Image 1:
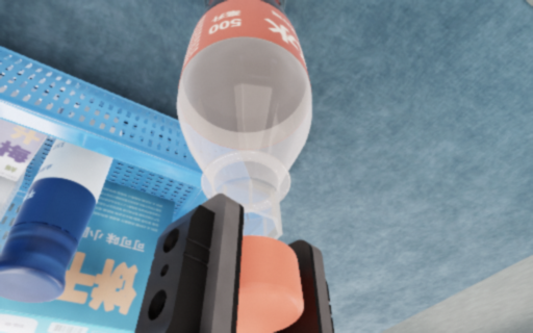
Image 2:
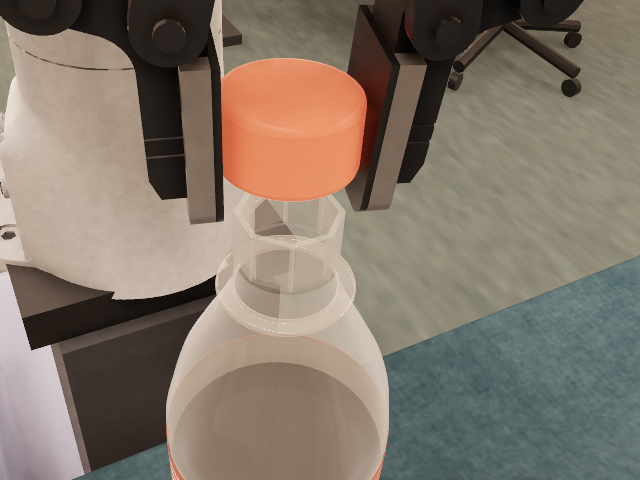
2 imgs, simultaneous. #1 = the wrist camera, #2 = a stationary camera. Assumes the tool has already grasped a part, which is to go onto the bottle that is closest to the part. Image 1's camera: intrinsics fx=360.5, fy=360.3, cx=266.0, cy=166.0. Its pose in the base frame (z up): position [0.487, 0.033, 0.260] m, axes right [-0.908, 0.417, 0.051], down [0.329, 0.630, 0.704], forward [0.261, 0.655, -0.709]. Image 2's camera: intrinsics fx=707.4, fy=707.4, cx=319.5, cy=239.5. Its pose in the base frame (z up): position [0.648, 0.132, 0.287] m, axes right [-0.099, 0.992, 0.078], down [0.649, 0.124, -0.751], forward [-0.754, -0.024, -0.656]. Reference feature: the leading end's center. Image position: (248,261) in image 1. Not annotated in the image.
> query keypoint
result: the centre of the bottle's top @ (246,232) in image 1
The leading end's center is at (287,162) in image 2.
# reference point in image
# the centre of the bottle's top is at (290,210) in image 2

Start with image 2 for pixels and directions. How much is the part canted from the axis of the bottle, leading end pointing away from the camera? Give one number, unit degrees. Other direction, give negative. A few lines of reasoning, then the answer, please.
If it were straight, the part would be seen about 55° from end-on
It's seen about 57° from end-on
Its back end leans 57 - 55 = 2° further from the camera, so its leading end points nearer to the camera
So: -2
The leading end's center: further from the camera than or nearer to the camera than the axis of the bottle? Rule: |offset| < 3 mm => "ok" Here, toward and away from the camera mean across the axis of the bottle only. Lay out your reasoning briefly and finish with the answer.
Image 2: leading end at (287,162), bottle at (290,210)
Image 1: leading end at (248,261), bottle at (246,232)
Let g be the gap along the axis, d the offset away from image 2's camera, and s the offset to the right in image 2
s ≈ -1.1 mm
In image 2 it looks 9.9 mm out along the axis: 0.78 g + 0.63 d = 9.9
In image 1 it looks 8.7 mm out along the axis: 0.82 g - 0.3 d + 0.49 s = 8.7
Solving: g = 11.7 mm, d = 1.2 mm
So: ok
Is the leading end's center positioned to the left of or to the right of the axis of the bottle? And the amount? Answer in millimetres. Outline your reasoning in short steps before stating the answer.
Leading end at (287,162), bottle at (290,210)
Gap along the axis ≈ 11.7 mm
Pushed straight on, it lands at (285,207)
Its miss has a component of 5.1 px to the left
Scale that way ≈ 4.65 px/mm
Offset = 5.1 / 4.65 = 1.1 mm
So: Left, 1.1 mm
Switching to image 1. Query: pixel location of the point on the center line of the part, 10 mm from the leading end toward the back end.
(249,292)
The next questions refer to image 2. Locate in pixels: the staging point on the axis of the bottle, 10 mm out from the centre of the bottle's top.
(292,173)
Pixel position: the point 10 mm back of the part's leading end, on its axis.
(289,119)
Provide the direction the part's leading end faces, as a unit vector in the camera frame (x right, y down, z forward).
[-0.07, 0.77, 0.64]
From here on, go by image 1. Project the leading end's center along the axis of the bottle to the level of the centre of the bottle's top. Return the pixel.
(247,229)
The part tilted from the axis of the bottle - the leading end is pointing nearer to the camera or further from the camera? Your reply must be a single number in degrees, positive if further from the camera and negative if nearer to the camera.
1
